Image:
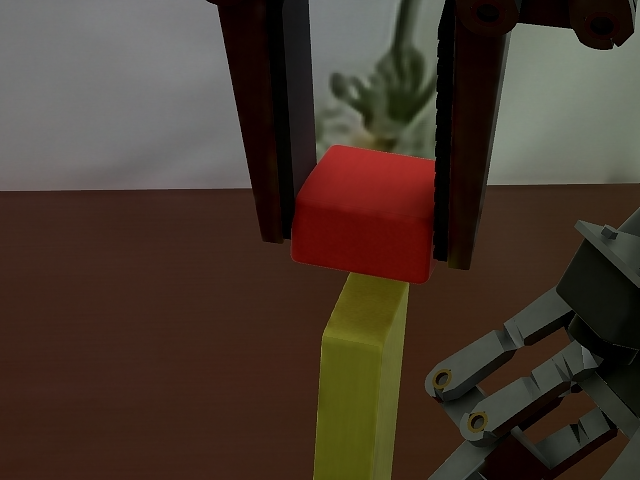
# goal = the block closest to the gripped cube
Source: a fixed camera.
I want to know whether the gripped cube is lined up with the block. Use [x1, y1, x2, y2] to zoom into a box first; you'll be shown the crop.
[210, 90, 500, 380]
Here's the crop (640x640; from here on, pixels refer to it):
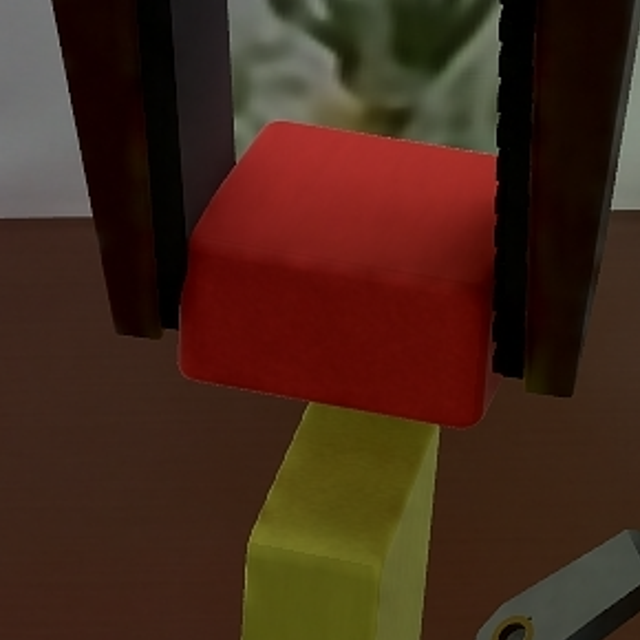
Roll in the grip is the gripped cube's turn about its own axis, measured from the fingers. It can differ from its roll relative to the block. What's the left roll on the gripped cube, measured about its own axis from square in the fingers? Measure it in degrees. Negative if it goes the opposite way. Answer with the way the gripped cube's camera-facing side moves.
4
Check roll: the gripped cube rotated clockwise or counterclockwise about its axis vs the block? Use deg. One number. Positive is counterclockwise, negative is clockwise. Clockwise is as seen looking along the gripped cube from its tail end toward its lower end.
-2
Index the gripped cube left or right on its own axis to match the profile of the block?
right
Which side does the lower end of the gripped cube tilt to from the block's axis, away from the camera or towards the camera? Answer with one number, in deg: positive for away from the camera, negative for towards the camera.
-5
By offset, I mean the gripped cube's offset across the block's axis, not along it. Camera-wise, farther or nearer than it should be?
Farther
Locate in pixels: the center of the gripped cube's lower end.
(363, 339)
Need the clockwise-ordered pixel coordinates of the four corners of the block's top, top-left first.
(314, 383), (444, 406), (382, 564), (244, 538)
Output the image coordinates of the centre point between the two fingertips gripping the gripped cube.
(360, 273)
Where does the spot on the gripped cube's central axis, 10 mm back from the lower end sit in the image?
(369, 247)
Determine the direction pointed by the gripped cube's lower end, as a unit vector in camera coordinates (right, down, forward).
[-0.04, 0.88, 0.47]
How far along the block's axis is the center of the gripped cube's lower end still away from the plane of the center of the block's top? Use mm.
12.6 mm
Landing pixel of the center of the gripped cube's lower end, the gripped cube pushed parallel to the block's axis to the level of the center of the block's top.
(356, 446)
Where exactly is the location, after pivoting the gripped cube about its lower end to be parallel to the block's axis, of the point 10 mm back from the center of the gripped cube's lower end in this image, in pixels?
(369, 251)
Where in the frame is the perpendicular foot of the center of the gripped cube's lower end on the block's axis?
(354, 363)
